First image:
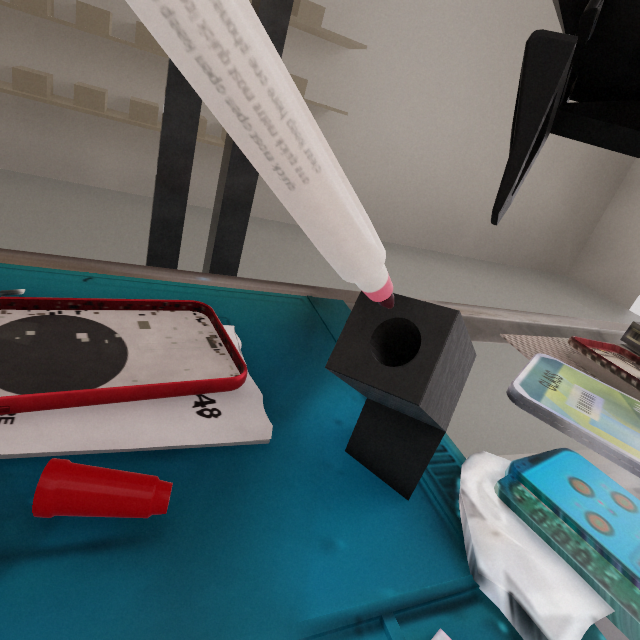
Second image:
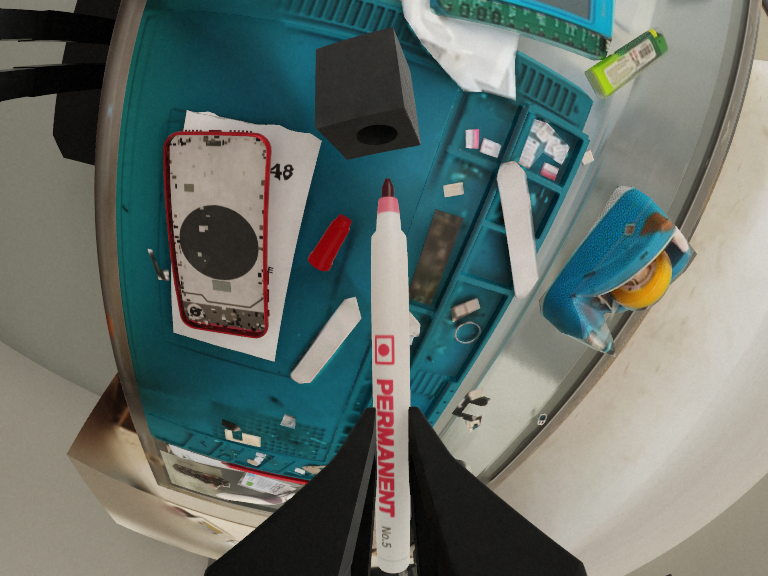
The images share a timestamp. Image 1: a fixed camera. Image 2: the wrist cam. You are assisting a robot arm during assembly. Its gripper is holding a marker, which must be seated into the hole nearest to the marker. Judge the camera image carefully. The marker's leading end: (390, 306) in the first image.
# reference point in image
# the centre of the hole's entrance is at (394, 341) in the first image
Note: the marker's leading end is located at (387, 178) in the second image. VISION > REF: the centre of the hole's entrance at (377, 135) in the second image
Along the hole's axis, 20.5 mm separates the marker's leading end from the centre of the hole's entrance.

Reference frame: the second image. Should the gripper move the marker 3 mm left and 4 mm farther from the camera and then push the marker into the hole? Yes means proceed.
No. Swing the marker's tail end 4 degrees right and 2 degrees farther from the camera, pivoting on its leading end. Then make that move, and push it straight in.

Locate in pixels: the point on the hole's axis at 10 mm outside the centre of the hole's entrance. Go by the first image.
(385, 329)

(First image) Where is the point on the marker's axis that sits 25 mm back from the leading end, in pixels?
(355, 252)

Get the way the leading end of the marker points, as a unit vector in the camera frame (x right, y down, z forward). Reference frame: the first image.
[0.44, 0.44, 0.78]

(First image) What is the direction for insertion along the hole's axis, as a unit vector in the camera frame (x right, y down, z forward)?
[0.42, 0.39, 0.82]

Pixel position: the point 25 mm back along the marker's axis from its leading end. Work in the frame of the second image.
(389, 246)

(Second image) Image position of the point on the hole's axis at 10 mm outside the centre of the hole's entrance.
(378, 157)

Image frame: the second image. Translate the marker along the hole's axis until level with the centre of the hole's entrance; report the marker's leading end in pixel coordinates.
(383, 129)

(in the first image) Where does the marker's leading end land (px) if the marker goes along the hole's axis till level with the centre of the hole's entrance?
(410, 334)
